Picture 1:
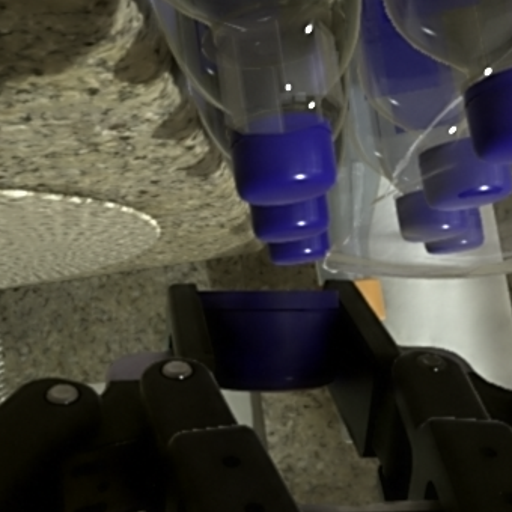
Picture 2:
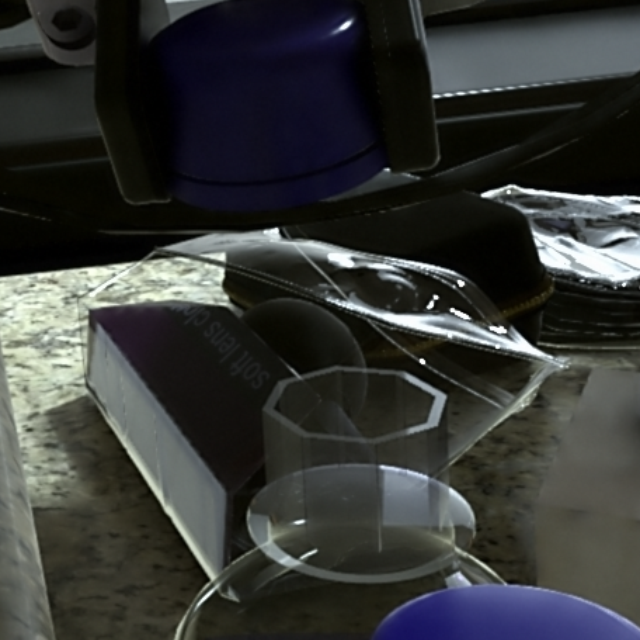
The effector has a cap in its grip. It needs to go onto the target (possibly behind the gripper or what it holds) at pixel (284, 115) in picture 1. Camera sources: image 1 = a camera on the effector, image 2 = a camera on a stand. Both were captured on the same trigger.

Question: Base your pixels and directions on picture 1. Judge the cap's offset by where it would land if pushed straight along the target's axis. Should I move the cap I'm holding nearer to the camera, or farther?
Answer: I should move it nearer.

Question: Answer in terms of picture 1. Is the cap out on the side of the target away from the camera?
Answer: Yes

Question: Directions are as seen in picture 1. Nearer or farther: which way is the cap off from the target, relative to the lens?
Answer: Farther

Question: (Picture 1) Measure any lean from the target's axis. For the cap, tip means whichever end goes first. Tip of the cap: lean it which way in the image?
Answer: Left

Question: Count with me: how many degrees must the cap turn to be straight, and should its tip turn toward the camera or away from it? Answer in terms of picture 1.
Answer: 5 degrees, away from the camera.

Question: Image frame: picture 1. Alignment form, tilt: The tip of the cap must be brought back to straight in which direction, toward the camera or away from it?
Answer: The tip must be brought back 5° away from the camera.

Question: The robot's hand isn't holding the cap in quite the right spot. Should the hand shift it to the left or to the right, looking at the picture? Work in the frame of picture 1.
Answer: It should shift it to the right.
